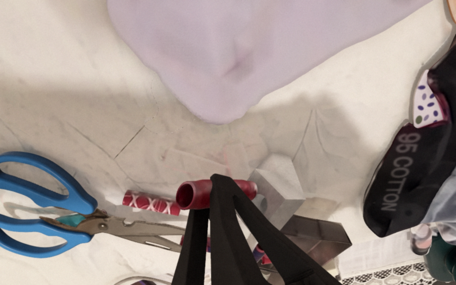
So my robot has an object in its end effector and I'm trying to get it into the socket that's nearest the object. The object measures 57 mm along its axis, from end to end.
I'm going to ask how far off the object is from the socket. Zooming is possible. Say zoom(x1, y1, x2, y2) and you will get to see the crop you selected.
zoom(170, 140, 300, 270)
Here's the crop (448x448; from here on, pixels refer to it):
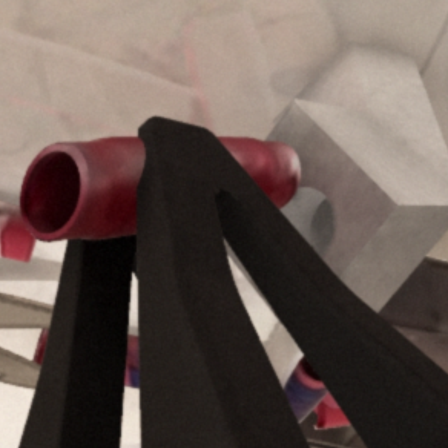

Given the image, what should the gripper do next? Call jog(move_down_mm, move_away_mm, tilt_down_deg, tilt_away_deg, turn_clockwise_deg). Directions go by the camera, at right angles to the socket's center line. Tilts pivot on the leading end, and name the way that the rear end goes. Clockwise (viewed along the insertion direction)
jog(9.7, -2.0, -4, 1, 0)
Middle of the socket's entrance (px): (299, 228)
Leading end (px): (271, 176)
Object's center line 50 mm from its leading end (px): (88, 189)
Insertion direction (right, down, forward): [0.62, 0.19, 0.76]
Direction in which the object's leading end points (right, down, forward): [0.61, 0.12, 0.78]
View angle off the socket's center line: 31.8°
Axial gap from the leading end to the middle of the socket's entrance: 7 mm
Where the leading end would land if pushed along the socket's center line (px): (290, 177)
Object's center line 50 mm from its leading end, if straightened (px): (84, 165)
